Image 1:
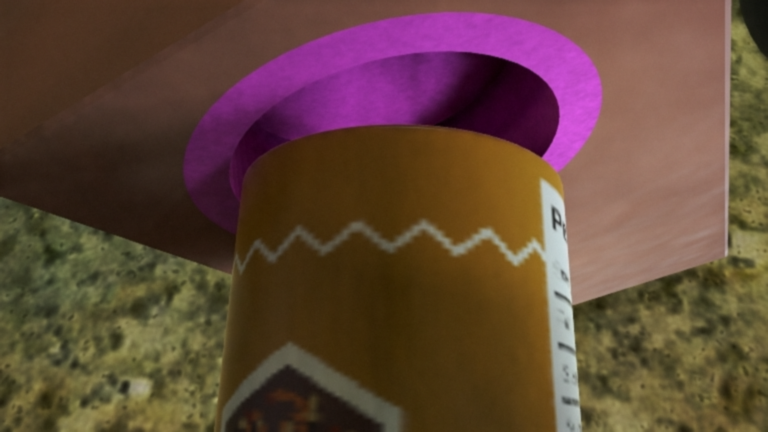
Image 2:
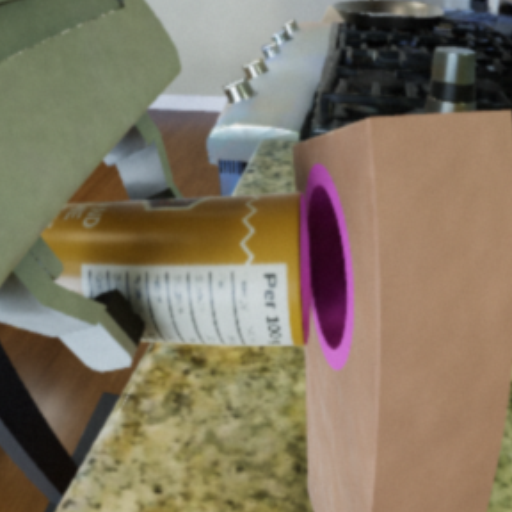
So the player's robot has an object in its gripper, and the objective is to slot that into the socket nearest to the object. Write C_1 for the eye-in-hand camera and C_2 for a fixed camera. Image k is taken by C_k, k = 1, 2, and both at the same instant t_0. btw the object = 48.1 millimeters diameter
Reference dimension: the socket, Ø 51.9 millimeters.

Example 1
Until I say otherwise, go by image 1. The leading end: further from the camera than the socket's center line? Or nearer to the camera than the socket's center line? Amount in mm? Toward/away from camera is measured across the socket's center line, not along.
0 mm
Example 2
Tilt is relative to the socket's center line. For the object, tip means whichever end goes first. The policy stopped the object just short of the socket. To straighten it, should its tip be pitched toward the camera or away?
Its tip should be pitched away from the camera.
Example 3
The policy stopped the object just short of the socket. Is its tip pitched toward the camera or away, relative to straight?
Its tip is pitched toward the camera.
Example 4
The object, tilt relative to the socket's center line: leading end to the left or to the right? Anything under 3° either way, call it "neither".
right
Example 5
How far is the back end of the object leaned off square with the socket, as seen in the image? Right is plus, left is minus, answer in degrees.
-13°
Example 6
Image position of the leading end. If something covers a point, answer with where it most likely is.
(401, 197)
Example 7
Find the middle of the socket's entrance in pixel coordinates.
(397, 164)
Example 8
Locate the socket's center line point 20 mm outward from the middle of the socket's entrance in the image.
(425, 281)
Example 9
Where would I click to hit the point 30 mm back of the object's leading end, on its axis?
(397, 398)
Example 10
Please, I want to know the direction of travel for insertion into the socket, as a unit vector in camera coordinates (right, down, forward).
[-0.19, -0.88, 0.43]
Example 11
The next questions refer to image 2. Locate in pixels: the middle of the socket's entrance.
(324, 267)
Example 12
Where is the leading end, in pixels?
(306, 268)
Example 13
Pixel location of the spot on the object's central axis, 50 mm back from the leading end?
(155, 271)
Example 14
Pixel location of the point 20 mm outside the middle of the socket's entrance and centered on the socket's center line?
(260, 273)
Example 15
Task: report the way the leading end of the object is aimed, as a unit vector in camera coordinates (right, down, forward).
[0.97, -0.07, -0.23]
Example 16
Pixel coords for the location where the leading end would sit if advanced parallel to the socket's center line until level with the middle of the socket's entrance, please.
(323, 266)
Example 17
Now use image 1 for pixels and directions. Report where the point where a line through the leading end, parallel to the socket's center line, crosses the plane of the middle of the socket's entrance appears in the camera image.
(394, 165)
